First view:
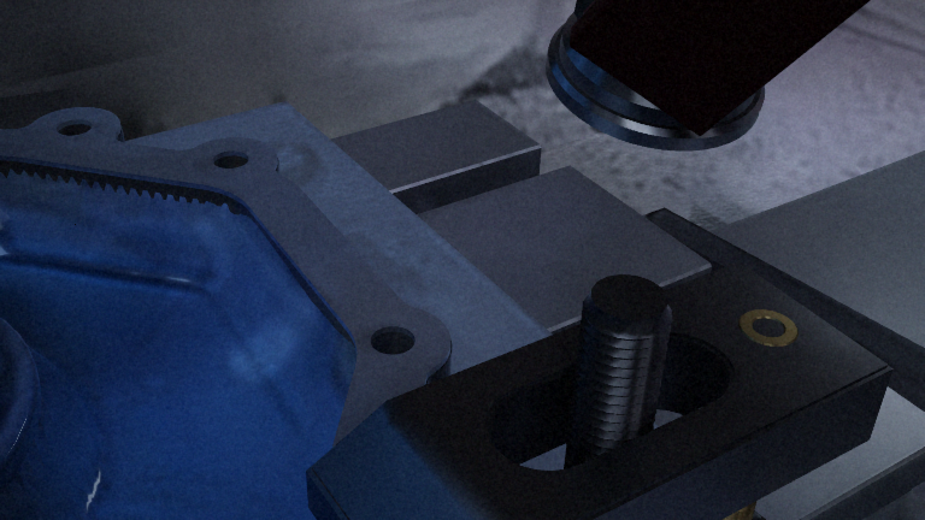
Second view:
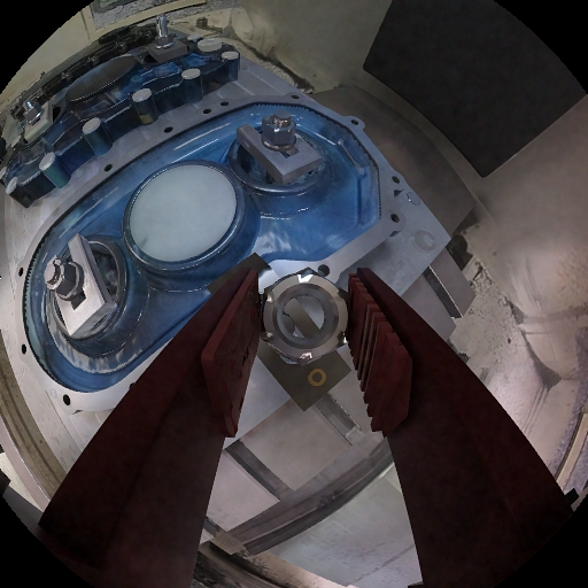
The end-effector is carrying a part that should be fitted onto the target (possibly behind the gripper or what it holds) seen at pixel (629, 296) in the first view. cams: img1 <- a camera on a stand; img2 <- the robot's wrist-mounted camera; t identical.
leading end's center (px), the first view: [652, 80]
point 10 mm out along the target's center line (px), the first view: [636, 245]
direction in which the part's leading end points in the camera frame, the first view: [-0.12, 0.70, 0.70]
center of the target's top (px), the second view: [281, 326]
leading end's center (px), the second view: [303, 316]
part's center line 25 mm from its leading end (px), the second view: [305, 316]
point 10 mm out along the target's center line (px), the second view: [283, 324]
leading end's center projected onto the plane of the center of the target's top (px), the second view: [289, 325]
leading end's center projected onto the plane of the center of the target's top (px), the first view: [624, 282]

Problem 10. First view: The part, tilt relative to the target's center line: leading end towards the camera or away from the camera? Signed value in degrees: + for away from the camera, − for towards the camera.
+9

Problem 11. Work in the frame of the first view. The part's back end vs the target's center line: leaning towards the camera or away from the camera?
towards

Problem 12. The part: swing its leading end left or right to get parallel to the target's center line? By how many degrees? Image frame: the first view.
right, 7°

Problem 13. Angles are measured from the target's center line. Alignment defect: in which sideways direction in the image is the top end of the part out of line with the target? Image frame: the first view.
Right

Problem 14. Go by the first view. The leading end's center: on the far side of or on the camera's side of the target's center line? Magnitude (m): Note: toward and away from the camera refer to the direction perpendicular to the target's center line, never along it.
far side, 0.004 m

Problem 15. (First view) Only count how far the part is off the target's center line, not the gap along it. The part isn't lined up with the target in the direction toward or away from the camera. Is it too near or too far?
Too far
